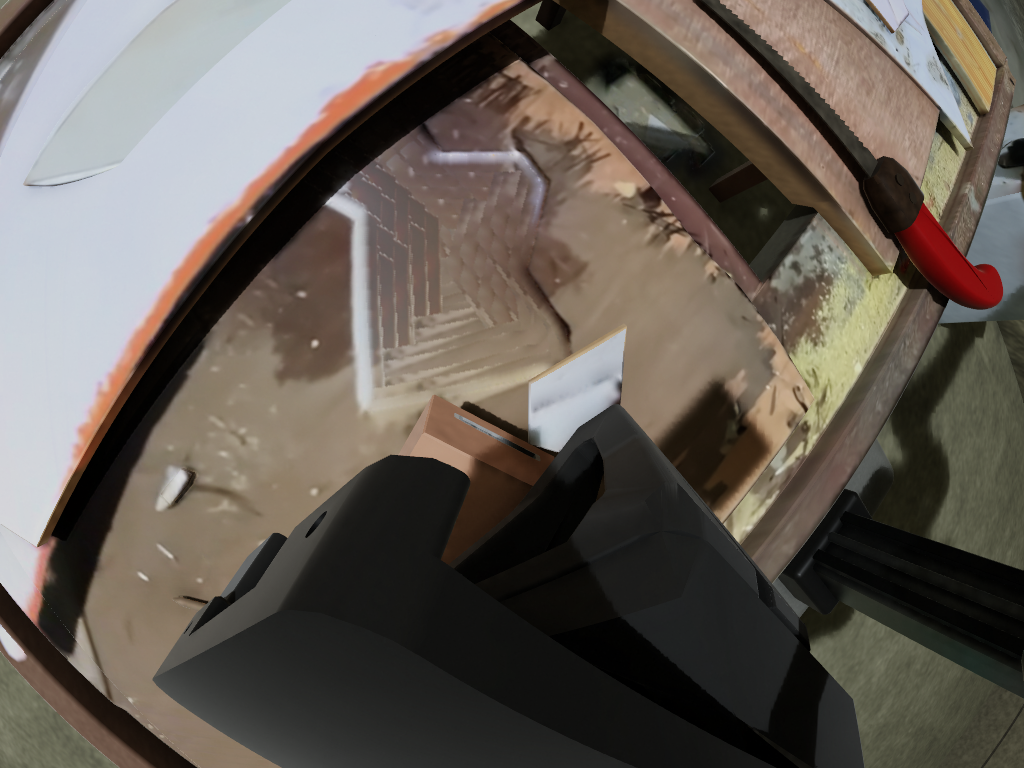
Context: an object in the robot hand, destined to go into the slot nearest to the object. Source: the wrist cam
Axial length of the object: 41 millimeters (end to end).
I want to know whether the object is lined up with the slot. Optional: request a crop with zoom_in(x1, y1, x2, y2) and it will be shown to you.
zoom_in(400, 290, 690, 580)
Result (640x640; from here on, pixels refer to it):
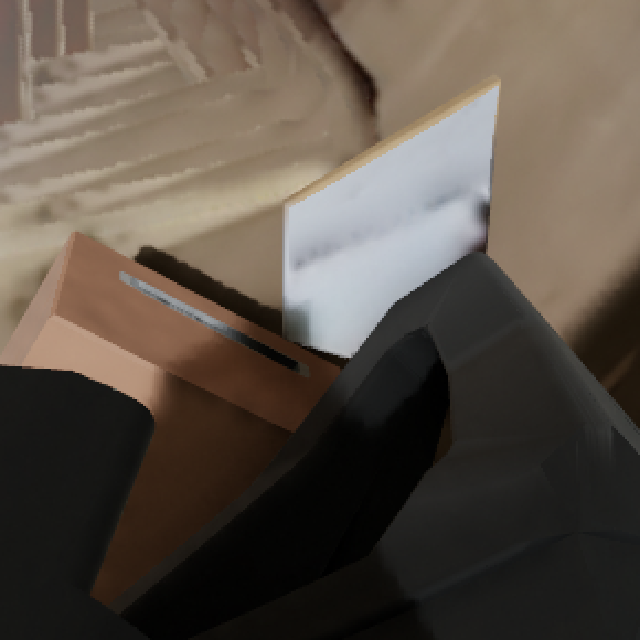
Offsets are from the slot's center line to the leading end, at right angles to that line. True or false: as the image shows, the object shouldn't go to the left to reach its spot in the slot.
False
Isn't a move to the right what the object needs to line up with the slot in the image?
No
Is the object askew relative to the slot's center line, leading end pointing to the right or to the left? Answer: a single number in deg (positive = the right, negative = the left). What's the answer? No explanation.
0
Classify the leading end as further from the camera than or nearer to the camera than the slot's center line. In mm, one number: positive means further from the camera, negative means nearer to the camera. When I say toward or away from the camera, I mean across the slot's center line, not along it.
-5
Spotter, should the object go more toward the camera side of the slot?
No
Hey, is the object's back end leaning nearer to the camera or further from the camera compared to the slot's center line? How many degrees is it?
1 deg further
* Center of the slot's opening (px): [216, 325]
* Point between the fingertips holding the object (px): [445, 286]
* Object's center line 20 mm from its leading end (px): [393, 221]
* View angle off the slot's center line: 66 deg
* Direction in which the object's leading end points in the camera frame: [-0.52, 0.81, 0.29]
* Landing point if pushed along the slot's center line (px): [278, 386]
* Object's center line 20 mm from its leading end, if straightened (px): [394, 222]
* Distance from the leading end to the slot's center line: 12 mm
